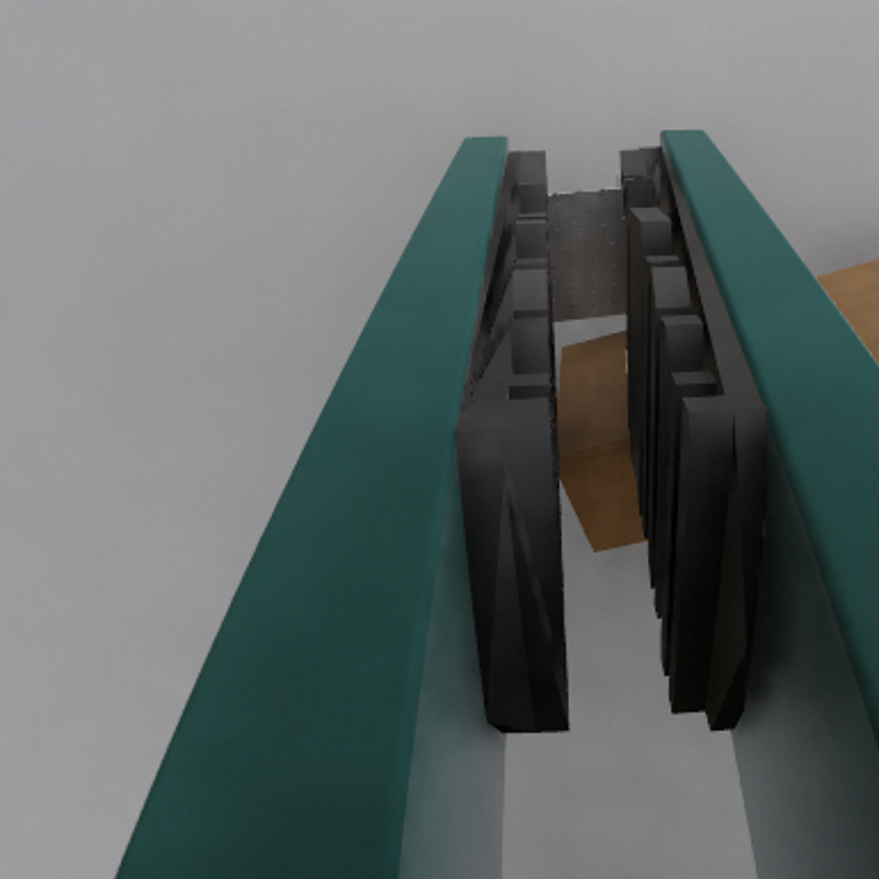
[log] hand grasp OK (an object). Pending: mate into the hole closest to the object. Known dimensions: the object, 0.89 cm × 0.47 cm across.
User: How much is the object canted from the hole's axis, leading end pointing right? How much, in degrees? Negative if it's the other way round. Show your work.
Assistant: Leading end at x=582, y=307
10 mm back along its center line: x=579, y=216
If it were straight, that would be at x=550, y=221
The difference has a component of 29.6 px right
At about 10.35 px/mm, that's 29.6 / 10.35 = 2.9 mm
Its back end leans asin(2.9 / 10) = 17° that way, so its leading end points left
Final answer: -17
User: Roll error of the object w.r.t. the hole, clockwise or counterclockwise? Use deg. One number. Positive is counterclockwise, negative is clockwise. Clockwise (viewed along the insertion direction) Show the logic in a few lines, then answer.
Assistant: Across its leading end, its midline runs from x=539, y=312 to x=625, y=302
Matched to the hole, that would run from x=539, y=307 to x=626, y=306
So it's rolled about 12° counterclockwise
Final answer: 12
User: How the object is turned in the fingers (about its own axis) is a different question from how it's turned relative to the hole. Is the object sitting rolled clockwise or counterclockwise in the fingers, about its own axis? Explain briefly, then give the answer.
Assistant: Across its leading end, its midline runs from x=539, y=312 to x=625, y=302
Square in the fingers, that would run from x=538, y=308 to x=626, y=305
So it's rolled about 9° counterclockwise
Final answer: Counterclockwise
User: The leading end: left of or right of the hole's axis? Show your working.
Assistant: Leading end at x=582, y=307, hole at x=669, y=348
Gap along the axis ≈ 7.9 mm
Pushed straight in, it lands at x=606, y=368
Its miss has a component of 66.9 px left
Scale that way ≈ 9.48 px/mm
Offset = 66.9 / 9.48 = 7.1 mm
Final answer: Left
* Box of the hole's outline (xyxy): [625, 322, 717, 375]
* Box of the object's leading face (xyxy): [536, 291, 630, 323]
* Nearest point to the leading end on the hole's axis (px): x=648, y=285
